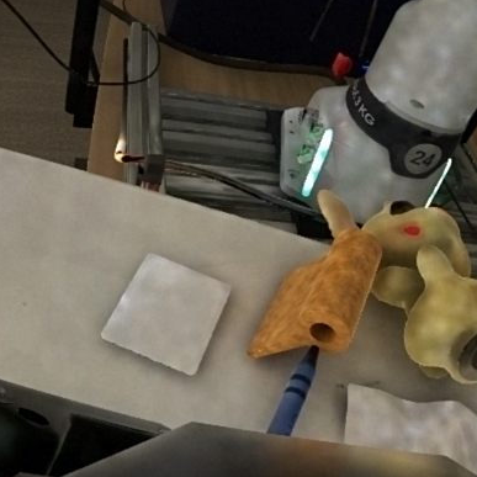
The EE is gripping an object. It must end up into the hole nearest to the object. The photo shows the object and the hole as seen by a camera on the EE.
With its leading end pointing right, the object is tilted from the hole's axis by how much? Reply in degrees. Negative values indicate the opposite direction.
0
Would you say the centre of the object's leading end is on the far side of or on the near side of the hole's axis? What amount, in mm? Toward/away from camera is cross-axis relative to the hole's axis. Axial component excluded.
far side, 7 mm
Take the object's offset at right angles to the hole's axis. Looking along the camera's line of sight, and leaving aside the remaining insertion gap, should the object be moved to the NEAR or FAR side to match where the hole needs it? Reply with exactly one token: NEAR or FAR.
NEAR
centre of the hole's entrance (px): (322, 333)
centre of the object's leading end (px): (315, 347)
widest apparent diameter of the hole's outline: 28 px
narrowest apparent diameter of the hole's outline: 18 px
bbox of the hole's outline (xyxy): [309, 322, 336, 342]
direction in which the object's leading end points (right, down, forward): [0.31, -0.66, 0.68]
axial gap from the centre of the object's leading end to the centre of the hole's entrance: 2 mm
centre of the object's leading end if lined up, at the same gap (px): (321, 337)
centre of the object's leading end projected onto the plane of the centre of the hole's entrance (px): (317, 343)
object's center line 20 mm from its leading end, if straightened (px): (298, 387)
